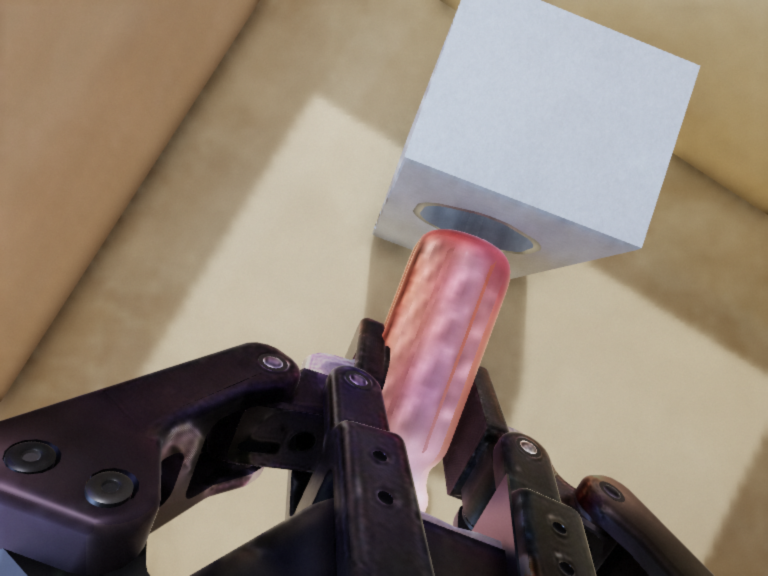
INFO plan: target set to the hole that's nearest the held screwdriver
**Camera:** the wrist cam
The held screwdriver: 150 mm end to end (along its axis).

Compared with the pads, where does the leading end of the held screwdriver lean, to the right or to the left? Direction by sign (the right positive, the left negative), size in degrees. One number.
-1
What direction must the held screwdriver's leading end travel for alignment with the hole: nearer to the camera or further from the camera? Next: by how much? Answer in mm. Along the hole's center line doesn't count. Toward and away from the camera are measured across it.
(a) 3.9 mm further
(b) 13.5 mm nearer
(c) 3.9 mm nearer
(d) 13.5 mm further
a
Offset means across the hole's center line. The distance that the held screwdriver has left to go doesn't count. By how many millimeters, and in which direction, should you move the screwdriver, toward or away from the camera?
3.9 mm away from the camera
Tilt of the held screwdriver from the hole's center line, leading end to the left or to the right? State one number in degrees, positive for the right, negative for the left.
1
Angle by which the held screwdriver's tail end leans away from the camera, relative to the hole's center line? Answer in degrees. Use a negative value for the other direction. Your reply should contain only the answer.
1
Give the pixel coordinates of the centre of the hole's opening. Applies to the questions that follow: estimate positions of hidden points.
[475, 230]
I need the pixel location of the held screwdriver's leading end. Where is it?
[470, 237]
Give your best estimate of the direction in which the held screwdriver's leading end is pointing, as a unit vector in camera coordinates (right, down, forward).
[0.36, -0.93, 0.07]
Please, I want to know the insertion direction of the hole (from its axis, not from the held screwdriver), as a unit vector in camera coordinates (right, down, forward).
[0.34, -0.94, 0.08]
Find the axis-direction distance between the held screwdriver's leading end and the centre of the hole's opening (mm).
3.4
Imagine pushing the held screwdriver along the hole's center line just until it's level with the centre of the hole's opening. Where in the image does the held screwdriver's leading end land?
[474, 226]
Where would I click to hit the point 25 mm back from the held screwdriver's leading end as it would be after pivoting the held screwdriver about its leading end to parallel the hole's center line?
[441, 320]
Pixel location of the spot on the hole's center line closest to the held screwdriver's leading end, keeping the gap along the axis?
[471, 241]
